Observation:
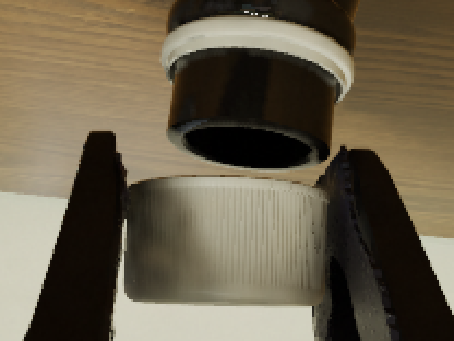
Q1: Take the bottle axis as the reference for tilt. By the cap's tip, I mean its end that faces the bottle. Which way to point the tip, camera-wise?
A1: Away from the camera.

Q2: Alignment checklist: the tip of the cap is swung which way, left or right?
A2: left

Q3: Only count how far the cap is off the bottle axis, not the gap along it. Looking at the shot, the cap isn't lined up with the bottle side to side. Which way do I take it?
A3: Right

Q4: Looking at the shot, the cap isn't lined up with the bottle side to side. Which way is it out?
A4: Left

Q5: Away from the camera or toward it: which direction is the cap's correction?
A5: Toward the camera.
